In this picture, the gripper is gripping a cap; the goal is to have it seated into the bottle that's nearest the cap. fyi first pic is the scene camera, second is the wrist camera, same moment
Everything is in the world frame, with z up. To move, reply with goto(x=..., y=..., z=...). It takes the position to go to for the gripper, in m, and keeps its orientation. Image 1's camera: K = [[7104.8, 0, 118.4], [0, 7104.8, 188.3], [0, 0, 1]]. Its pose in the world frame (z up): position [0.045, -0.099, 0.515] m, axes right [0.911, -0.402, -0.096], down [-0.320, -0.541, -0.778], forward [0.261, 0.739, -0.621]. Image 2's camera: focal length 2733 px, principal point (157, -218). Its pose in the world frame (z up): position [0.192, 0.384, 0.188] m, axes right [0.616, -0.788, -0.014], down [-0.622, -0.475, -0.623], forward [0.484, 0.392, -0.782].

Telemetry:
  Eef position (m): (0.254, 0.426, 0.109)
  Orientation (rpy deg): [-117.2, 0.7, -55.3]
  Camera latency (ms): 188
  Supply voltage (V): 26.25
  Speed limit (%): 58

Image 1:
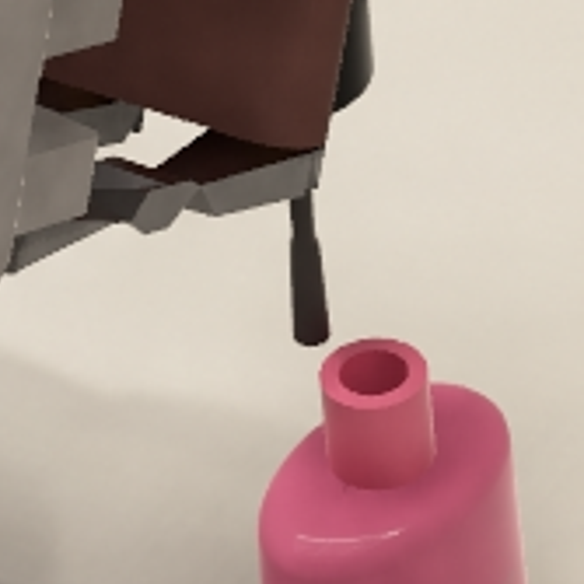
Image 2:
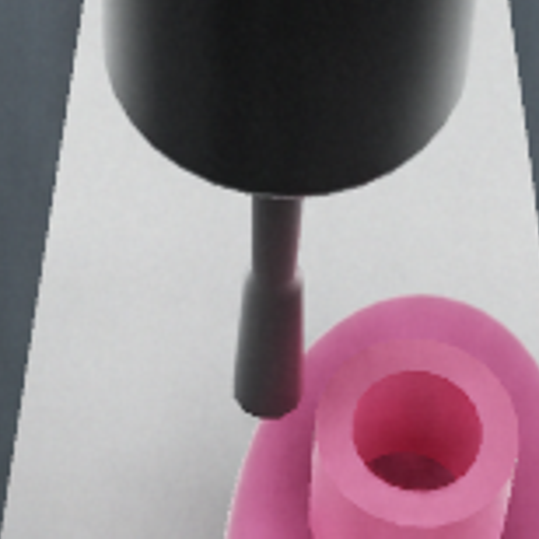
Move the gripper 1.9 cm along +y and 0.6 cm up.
goto(x=0.254, y=0.445, z=0.115)

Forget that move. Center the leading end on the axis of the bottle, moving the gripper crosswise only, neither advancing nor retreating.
goto(x=0.257, y=0.418, z=0.109)
